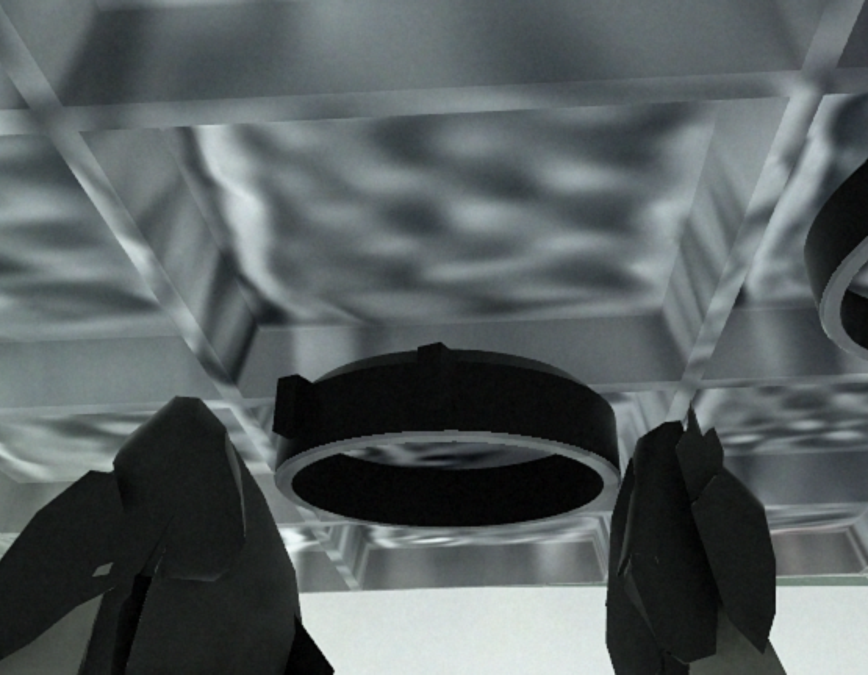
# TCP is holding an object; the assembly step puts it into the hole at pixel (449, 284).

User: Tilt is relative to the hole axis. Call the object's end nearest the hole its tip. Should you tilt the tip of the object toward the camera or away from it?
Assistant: away

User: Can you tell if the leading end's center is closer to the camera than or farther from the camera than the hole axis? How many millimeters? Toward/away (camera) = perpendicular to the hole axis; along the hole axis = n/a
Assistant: 24.3 mm farther

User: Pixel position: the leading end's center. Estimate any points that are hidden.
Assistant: (448, 410)

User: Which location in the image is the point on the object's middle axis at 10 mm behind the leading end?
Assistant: (448, 477)

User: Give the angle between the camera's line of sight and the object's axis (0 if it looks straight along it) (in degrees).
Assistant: 69

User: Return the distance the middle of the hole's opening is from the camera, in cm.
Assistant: 9.8 cm

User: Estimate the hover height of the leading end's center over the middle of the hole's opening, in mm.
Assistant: 5.1

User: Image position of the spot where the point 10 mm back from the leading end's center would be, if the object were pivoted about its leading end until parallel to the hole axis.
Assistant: (449, 475)

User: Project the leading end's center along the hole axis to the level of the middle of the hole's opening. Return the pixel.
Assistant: (448, 378)
